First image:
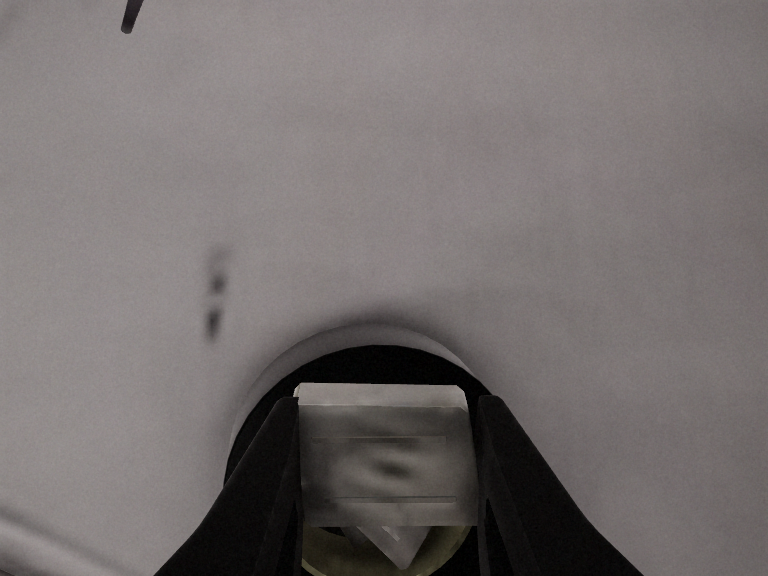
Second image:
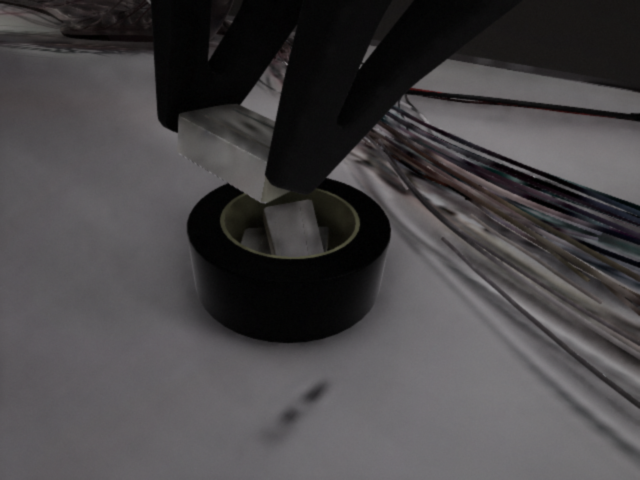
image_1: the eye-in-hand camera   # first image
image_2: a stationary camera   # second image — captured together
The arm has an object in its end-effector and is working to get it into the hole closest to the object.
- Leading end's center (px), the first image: [389, 440]
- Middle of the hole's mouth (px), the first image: [377, 494]
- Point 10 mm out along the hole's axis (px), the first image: [384, 516]
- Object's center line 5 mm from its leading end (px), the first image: [389, 455]
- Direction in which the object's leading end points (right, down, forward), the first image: [-0.01, -0.29, 0.96]
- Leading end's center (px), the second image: [244, 165]
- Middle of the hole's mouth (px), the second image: [291, 216]
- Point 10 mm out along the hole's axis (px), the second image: [291, 185]
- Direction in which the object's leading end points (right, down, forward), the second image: [-0.24, 0.82, 0.52]
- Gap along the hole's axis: 22.0 mm
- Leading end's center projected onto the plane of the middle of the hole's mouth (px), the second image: [248, 246]
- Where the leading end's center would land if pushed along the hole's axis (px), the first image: [373, 401]
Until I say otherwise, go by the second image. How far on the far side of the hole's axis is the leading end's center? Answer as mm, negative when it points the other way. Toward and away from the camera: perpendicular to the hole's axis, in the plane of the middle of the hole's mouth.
-14.1
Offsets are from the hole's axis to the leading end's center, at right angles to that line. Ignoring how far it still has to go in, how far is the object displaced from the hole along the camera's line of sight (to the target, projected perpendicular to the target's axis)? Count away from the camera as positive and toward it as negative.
-14.1 mm
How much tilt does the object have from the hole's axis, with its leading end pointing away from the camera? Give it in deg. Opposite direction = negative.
-1.7
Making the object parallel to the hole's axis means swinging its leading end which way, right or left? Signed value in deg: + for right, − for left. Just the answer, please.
10.4
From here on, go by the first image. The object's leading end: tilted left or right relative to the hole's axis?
Right
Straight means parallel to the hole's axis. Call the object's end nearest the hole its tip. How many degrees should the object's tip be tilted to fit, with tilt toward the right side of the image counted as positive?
-9.0°
